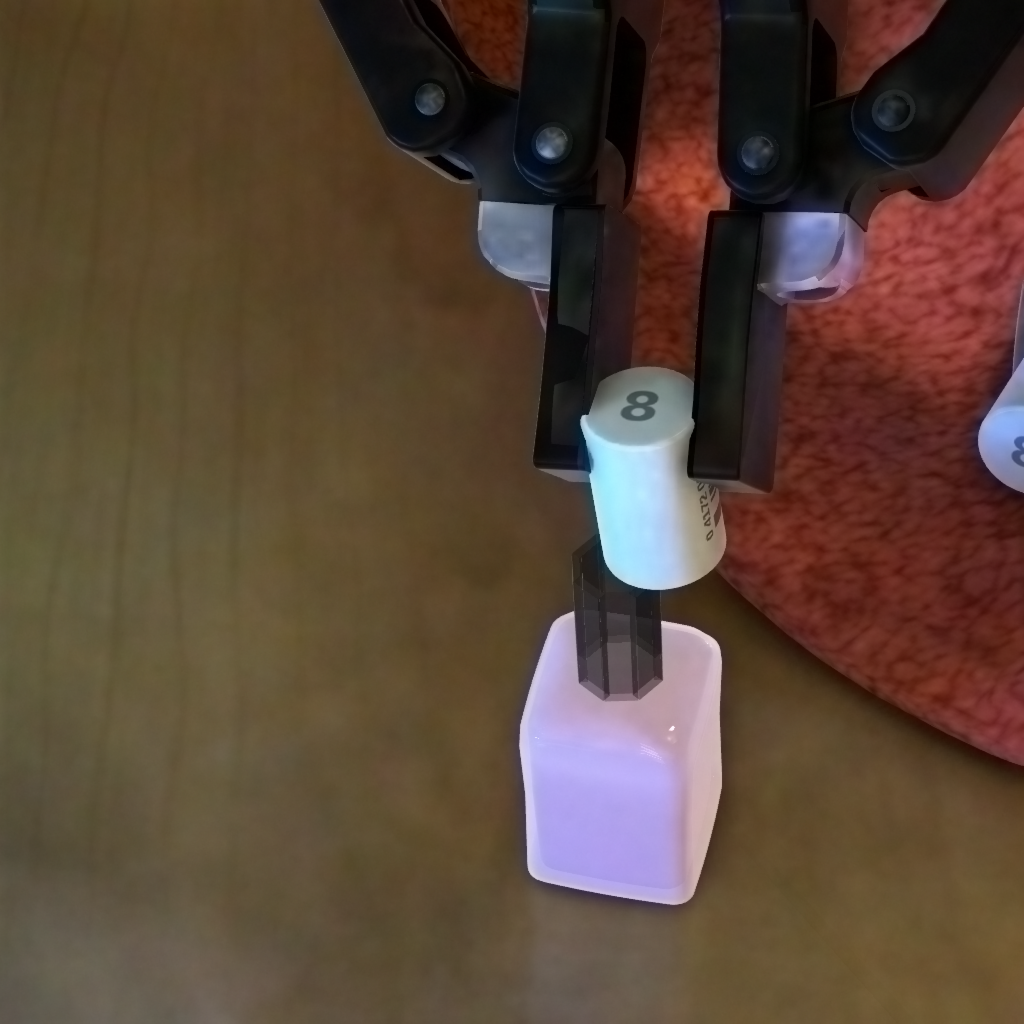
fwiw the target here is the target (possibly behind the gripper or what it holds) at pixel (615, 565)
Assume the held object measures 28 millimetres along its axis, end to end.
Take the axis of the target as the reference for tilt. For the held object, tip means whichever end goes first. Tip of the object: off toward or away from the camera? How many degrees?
Toward, 4°
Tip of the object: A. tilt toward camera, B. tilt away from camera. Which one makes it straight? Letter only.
B
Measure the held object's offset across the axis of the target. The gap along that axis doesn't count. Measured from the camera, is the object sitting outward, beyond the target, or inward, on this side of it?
Inward
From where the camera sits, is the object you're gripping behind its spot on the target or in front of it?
In front
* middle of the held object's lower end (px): (664, 546)
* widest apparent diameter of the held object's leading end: 124 px
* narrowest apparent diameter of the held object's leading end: 86 px
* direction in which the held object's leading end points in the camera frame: [0.15, 0.71, 0.69]
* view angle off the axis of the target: 41 deg
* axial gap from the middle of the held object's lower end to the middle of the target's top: 6 mm
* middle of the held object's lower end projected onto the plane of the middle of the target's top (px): (665, 575)
